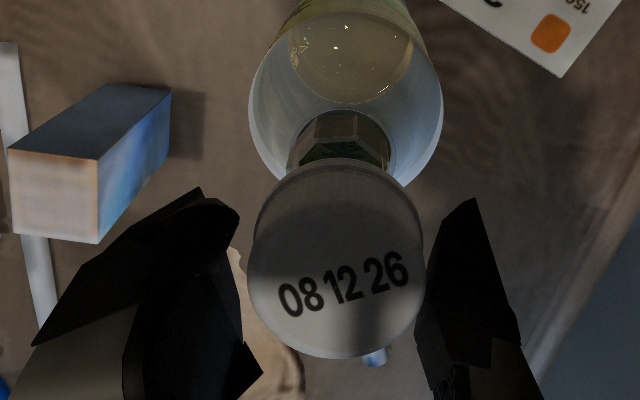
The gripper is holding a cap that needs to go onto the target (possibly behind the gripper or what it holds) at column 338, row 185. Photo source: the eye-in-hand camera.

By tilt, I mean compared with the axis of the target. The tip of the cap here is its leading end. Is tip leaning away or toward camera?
away
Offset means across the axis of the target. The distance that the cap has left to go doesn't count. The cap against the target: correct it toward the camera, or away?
away
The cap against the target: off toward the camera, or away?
toward the camera
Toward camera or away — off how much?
3.1 mm toward the camera.
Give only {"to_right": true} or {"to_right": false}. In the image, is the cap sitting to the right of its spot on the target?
{"to_right": true}
